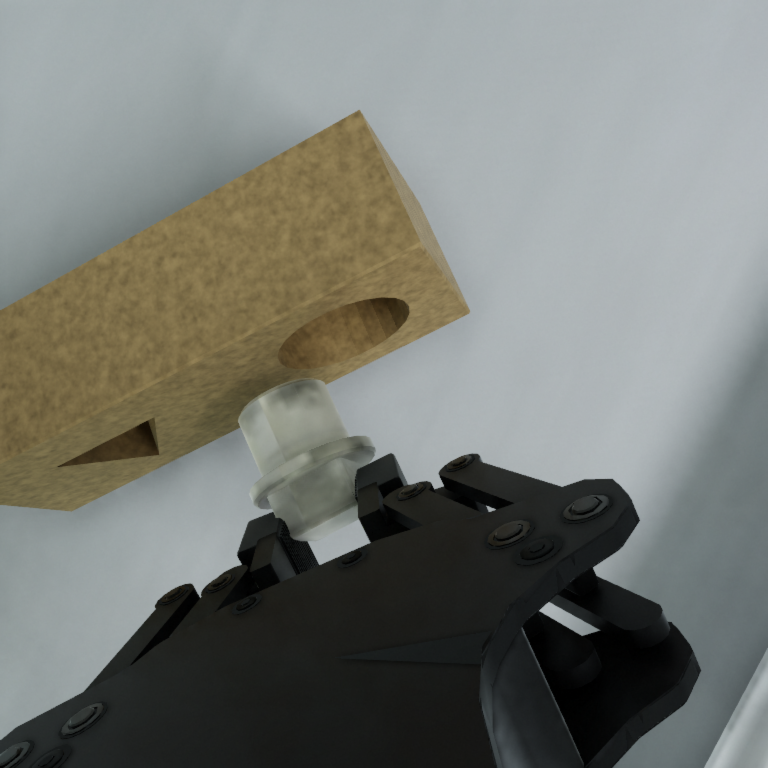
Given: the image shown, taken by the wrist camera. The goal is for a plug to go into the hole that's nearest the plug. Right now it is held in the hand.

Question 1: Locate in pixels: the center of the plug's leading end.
(280, 399)

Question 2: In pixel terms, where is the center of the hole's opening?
(344, 335)

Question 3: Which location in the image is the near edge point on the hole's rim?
(337, 307)

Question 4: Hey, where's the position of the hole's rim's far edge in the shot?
(350, 358)

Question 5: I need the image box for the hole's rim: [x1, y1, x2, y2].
[277, 297, 409, 369]

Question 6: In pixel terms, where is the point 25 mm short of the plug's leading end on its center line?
(329, 507)

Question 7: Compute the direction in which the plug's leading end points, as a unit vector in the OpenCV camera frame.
[-0.43, -0.86, 0.28]

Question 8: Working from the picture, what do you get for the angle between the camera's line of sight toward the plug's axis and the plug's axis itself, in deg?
72 deg

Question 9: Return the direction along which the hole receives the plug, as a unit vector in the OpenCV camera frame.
[-0.37, -0.88, 0.30]

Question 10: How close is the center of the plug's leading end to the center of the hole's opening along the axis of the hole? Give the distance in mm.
8.4 mm

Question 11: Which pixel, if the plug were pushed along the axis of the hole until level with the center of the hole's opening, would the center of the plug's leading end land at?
(267, 364)

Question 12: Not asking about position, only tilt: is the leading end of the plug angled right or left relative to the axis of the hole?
left

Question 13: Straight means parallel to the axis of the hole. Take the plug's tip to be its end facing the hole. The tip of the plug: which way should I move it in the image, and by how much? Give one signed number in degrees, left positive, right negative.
-3°
